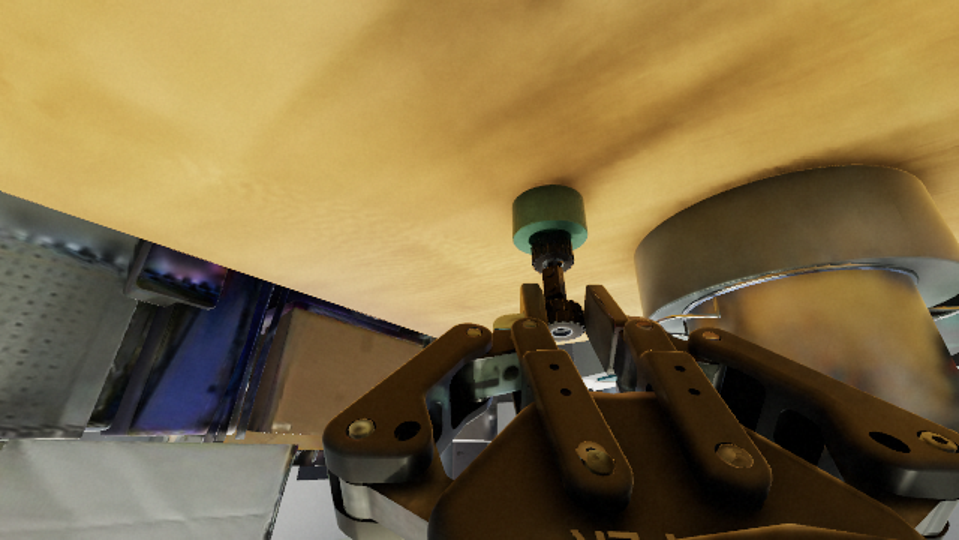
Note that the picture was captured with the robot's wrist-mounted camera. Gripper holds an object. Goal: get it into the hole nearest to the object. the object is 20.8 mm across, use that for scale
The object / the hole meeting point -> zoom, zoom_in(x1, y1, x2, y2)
zoom_in(460, 180, 630, 350)
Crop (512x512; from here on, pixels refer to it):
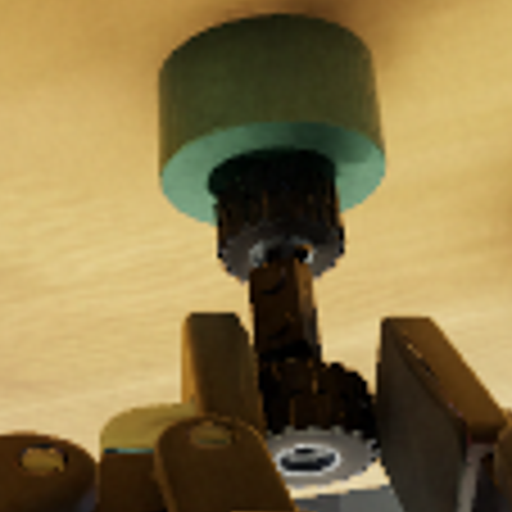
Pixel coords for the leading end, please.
[275, 201]
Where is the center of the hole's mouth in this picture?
[271, 180]
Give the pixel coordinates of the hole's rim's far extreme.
[274, 210]
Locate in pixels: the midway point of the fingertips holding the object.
[303, 375]
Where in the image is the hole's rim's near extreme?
[269, 147]
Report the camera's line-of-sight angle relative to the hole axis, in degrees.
60.8 degrees
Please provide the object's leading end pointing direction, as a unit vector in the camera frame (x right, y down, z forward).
[0.02, -0.81, 0.59]
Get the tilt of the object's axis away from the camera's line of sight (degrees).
50.9 degrees
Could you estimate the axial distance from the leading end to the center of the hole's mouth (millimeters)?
2.4 mm
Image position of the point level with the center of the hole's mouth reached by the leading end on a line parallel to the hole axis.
[274, 188]
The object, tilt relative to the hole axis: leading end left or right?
Left
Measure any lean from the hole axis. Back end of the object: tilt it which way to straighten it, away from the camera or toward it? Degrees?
Away from the camera, 10.9°
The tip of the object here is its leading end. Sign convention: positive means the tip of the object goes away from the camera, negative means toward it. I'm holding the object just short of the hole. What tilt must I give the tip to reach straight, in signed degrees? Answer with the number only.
-10.9
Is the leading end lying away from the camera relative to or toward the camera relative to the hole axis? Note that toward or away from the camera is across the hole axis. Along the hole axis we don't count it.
Away
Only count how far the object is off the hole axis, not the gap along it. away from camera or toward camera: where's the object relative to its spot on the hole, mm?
away from camera, 2.9 mm
